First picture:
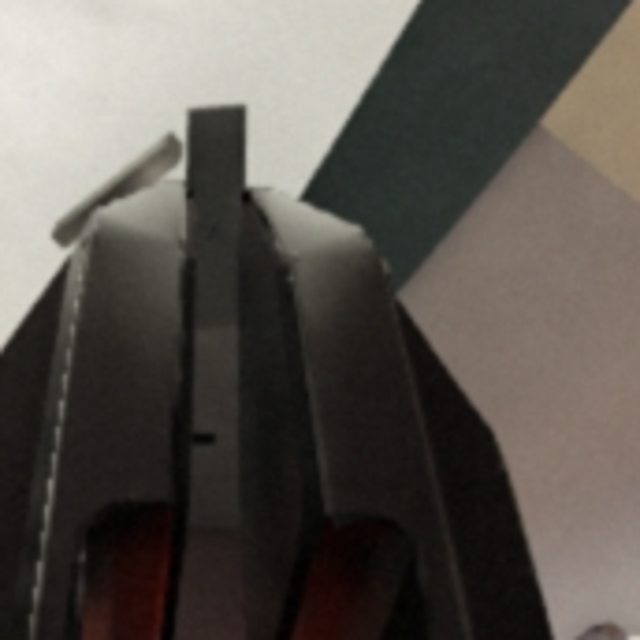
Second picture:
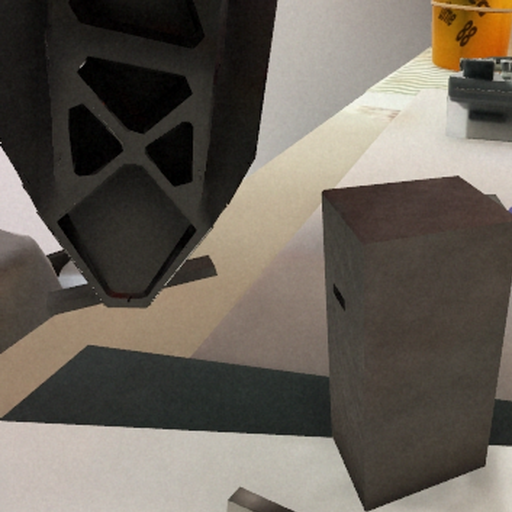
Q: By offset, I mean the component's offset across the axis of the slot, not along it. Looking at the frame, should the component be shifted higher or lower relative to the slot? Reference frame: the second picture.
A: Lower

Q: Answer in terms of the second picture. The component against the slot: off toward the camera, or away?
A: toward the camera

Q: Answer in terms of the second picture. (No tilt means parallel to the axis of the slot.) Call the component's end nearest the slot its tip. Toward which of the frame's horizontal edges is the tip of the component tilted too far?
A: Toward the top edge
